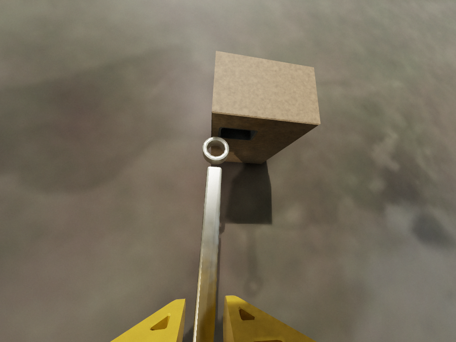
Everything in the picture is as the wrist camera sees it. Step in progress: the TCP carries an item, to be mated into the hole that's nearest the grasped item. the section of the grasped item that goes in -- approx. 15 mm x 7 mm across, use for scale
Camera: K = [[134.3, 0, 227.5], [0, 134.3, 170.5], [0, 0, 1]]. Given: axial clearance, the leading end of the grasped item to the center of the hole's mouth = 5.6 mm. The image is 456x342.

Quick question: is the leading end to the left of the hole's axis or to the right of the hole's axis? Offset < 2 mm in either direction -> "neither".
Left
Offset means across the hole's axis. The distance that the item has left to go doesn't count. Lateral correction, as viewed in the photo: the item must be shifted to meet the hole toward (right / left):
Right
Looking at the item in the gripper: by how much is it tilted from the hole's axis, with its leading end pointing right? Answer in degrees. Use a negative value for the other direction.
0
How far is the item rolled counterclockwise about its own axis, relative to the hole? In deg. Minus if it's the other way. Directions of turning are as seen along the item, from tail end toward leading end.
0
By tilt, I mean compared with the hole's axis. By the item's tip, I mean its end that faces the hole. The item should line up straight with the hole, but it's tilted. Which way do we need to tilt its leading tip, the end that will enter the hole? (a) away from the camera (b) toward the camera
b
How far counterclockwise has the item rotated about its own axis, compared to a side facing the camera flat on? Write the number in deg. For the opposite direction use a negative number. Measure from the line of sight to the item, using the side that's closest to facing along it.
-1
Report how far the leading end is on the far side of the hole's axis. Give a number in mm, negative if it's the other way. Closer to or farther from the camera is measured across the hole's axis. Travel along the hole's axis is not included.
-3.7
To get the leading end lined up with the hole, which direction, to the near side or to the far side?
Far side
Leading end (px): (216, 139)
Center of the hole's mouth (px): (236, 134)
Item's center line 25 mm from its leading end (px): (213, 180)
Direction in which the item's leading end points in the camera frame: [0.03, -0.95, 0.32]
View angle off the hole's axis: 63°
